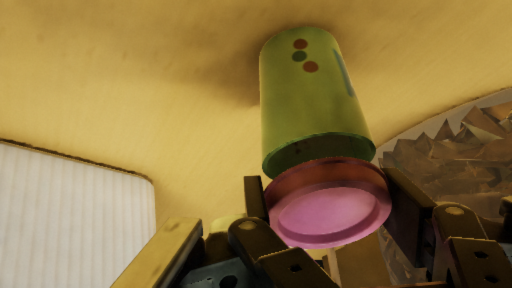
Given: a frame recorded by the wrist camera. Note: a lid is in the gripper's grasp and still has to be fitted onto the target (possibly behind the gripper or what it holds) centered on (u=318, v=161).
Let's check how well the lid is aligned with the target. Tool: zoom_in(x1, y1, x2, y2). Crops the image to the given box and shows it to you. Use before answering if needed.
zoom_in(210, 60, 420, 270)
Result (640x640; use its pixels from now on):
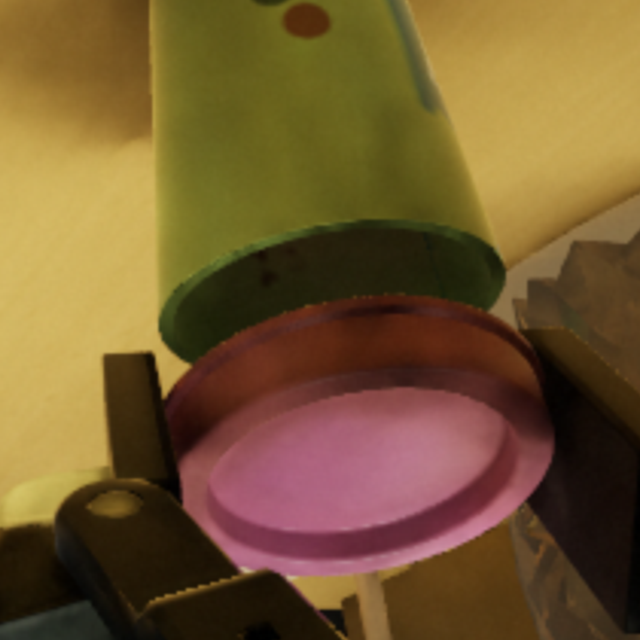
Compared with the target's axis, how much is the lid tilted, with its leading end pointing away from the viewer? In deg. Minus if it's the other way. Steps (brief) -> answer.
If it were straight, the lid would be seen about 69° from end-on
It's seen about 57° from end-on
Its back end leans 69 - 57 = 12° toward the viewer, so its leading end points away from the viewer
Answer: 12
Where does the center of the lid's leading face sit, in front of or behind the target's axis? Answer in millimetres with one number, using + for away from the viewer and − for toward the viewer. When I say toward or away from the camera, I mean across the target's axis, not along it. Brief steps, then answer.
Leading end at (346, 420), target at (330, 310)
Gap along the axis ≈ 13.9 mm
Pushed straight on, it lands at (328, 321)
Its miss has a component of 10.2 px away from the viewer
Scale that way ≈ 3.31 px/mm
Offset = 10.2 / 3.31 = 3.1 mm
Answer: 3.1
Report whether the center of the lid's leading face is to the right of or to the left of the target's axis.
Left
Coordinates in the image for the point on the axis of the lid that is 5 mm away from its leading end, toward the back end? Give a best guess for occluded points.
(354, 453)
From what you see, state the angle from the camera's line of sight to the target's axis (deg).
64°
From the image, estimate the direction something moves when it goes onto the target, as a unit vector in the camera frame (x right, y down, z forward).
[-0.10, -0.87, 0.49]
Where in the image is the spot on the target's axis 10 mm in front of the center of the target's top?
(344, 381)
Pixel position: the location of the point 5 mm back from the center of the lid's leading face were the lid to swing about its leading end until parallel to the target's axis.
(353, 457)
